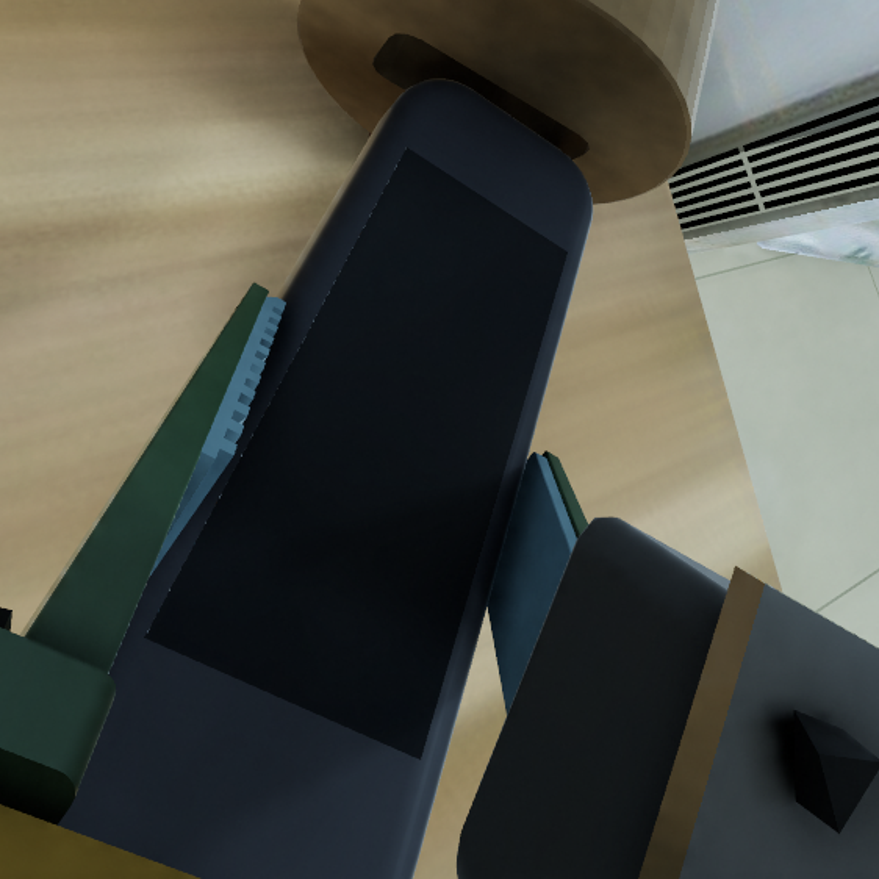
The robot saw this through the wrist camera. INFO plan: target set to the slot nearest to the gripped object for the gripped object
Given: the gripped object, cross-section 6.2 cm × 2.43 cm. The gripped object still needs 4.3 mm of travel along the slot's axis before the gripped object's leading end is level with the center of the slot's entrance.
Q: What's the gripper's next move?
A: Swing the gripped object's rear end 9.1 deg away from the viewer, pivoting on its leading end. Shift the gripped object 8 mm to the left and 2 mm toward the viewer. Then slide it straight in.
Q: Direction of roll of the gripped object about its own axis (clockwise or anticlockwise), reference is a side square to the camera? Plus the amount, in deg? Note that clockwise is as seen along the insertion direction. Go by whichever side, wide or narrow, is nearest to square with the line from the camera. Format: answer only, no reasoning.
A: 18.1 deg clockwise
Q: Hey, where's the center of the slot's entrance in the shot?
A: x=480, y=106
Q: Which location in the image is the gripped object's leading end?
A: x=501, y=132
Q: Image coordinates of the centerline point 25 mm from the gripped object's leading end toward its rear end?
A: x=472, y=201
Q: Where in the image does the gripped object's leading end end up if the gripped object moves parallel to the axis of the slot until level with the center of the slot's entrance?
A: x=506, y=119
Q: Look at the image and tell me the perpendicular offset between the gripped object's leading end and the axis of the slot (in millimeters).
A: 8
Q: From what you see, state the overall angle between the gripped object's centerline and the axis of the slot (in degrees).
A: 9.3
